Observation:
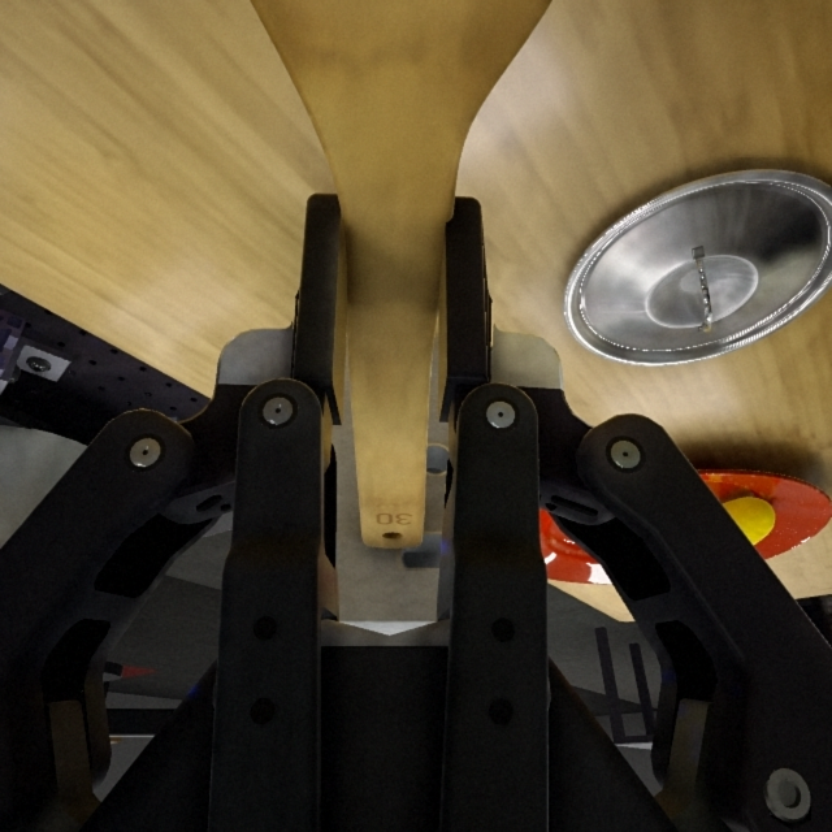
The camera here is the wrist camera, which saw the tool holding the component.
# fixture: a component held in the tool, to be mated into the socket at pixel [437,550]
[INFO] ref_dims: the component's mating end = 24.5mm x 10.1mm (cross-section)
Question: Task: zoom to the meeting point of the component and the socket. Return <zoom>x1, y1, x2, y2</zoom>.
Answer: <zoom>270, 440, 500, 670</zoom>
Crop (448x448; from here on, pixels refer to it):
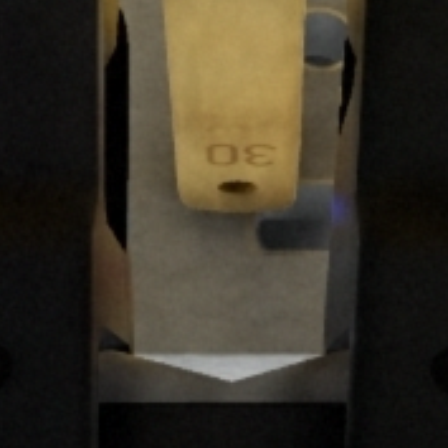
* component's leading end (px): (238, 194)
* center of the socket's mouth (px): (324, 217)
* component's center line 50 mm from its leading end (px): (237, 93)
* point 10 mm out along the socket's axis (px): (327, 200)
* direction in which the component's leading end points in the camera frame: [-0.03, 0.54, 0.84]
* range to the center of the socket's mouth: 25.5 cm
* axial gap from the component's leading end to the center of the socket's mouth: 0.0007 m
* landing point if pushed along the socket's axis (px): (238, 195)
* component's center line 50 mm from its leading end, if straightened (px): (236, 96)

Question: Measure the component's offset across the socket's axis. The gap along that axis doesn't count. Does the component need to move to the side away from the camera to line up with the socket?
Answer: No

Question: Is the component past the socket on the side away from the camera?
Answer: Yes

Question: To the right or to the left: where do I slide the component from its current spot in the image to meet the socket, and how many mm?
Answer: To the right, 18.9 mm

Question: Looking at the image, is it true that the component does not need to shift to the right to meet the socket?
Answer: No

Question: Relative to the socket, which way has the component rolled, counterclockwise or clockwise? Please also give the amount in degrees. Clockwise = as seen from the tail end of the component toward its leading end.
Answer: 0 deg
